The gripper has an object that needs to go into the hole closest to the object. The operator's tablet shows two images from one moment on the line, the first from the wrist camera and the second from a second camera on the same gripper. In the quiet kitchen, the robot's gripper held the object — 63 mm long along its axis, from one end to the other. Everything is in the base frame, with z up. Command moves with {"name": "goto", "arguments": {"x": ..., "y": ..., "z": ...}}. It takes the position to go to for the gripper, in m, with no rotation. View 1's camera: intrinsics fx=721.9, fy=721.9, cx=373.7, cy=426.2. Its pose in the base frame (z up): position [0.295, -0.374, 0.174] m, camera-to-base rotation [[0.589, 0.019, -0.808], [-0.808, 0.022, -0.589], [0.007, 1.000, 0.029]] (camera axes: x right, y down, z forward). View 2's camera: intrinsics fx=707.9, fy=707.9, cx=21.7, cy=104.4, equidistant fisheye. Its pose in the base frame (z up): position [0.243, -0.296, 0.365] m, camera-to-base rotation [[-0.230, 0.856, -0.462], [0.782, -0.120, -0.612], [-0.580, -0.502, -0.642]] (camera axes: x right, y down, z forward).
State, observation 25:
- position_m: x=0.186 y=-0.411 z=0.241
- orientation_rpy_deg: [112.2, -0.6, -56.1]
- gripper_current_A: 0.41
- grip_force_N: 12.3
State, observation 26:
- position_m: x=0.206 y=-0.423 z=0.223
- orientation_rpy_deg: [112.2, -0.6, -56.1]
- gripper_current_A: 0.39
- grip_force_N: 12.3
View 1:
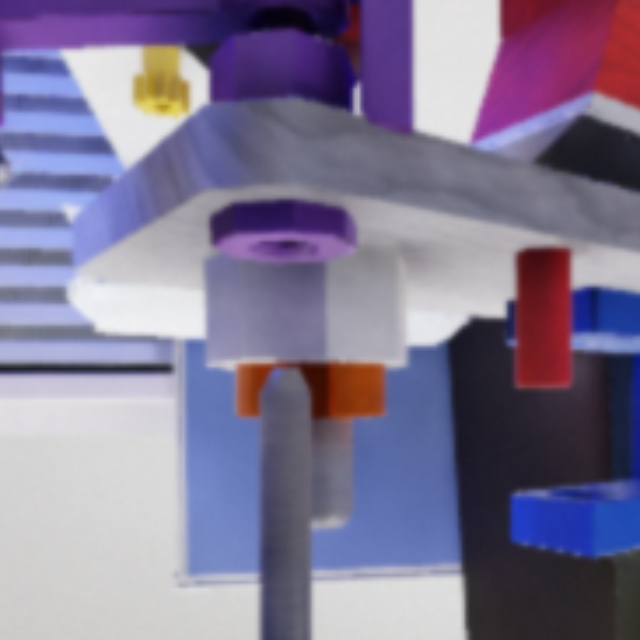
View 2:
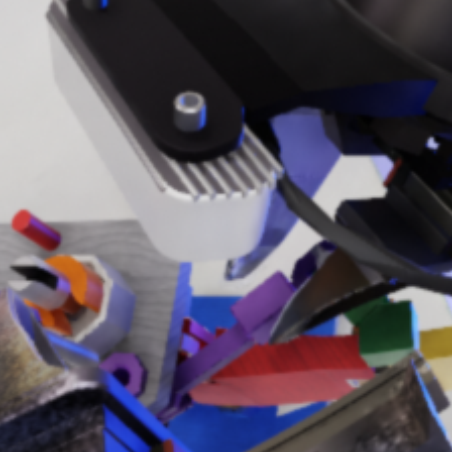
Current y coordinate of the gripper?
-0.423

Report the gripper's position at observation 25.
x=0.186 y=-0.411 z=0.241
